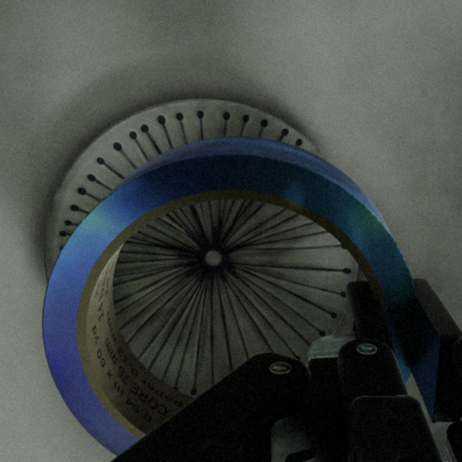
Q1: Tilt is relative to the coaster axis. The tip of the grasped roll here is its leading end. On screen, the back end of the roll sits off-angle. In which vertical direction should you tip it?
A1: Up

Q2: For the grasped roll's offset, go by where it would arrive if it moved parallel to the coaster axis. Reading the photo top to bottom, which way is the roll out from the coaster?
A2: Toward the bottom

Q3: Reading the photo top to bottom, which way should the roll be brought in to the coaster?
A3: Toward the top

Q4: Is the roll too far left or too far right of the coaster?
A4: right

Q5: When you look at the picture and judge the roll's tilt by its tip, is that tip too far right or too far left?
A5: The tip is too far right.
